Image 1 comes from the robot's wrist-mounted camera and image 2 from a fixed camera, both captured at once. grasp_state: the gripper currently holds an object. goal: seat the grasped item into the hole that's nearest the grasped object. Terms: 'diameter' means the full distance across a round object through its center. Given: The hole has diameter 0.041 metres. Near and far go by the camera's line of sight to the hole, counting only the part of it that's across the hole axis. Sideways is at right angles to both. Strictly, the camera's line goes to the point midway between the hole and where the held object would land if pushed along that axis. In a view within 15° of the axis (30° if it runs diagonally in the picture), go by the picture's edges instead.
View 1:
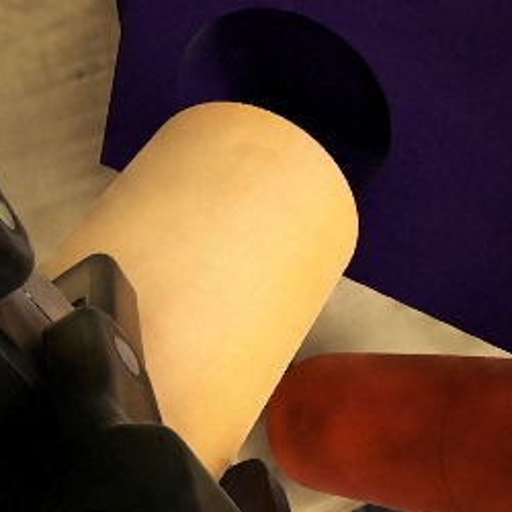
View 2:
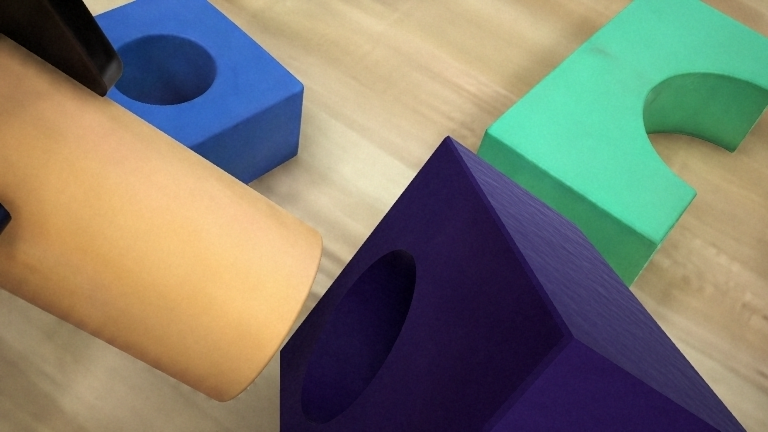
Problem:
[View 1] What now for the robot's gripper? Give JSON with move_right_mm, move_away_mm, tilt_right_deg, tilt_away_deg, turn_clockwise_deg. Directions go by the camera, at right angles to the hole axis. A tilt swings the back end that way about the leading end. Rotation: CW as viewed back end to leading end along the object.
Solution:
{"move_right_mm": -4.3, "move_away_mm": -3.3, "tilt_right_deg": 1, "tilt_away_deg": 0, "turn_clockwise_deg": 0}
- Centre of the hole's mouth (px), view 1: (279, 115)
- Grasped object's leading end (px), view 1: (250, 201)
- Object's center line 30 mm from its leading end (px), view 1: (169, 313)
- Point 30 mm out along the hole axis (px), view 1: (209, 213)
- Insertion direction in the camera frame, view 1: [0.44, -0.62, 0.65]
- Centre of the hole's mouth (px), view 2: (356, 333)
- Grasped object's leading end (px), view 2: (269, 314)
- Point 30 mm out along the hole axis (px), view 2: (234, 263)
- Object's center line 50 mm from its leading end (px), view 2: (37, 183)
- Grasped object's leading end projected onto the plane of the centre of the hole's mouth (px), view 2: (345, 357)
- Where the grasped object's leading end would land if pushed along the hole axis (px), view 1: (291, 141)
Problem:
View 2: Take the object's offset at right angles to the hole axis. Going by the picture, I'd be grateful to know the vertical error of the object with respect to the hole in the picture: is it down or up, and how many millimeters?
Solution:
Down, 5.3 mm
